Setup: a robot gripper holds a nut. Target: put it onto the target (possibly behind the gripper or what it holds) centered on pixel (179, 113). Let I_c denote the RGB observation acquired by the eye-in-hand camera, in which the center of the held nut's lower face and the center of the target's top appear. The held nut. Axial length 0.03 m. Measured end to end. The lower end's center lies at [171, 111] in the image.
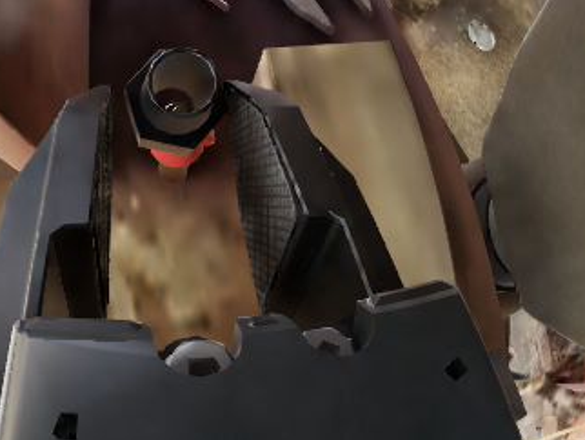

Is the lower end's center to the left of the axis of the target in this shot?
yes

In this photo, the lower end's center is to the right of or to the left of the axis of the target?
left

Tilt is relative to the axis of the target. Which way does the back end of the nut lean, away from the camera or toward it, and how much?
Toward the camera, 14 degrees.

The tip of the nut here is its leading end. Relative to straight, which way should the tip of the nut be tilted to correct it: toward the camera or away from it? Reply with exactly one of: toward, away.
toward

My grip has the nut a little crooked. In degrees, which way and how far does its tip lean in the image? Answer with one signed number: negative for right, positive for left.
4°

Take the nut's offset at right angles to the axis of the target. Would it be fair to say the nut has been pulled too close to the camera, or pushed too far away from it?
pulled

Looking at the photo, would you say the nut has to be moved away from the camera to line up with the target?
Yes

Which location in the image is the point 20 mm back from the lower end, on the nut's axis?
[178, 93]

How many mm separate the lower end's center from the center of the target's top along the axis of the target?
10.3 mm

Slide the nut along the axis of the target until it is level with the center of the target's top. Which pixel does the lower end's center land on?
[170, 127]

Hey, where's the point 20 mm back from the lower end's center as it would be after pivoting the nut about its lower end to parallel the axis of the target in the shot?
[174, 73]

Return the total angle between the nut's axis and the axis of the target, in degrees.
14

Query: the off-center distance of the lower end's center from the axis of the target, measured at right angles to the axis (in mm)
5.3
